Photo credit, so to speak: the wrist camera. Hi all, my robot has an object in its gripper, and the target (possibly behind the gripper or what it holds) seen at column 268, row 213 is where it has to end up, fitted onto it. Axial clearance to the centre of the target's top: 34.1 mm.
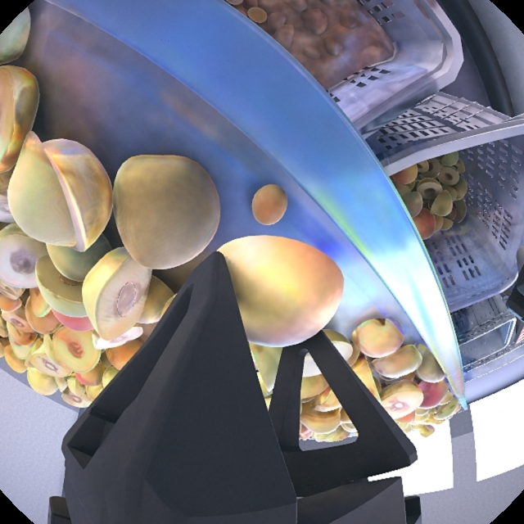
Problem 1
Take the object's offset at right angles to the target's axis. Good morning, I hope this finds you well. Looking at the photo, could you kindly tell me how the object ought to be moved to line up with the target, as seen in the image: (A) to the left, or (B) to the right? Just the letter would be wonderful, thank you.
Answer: A
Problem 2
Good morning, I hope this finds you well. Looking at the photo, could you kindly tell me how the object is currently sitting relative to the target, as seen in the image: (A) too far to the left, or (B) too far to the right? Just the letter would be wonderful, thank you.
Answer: B
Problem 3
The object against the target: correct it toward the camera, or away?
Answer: toward the camera
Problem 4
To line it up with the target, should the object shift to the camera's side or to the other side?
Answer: the camera's side
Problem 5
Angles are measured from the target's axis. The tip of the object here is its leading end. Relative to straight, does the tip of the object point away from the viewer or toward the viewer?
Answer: toward
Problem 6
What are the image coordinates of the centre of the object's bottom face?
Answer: [275, 283]
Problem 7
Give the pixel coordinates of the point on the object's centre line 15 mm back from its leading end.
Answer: [269, 315]
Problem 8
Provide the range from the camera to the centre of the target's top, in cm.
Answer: 11.7 cm
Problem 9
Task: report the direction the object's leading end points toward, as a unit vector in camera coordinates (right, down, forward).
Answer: [0.17, -0.78, 0.61]
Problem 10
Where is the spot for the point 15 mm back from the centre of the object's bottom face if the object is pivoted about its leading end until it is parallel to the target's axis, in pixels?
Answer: [273, 314]
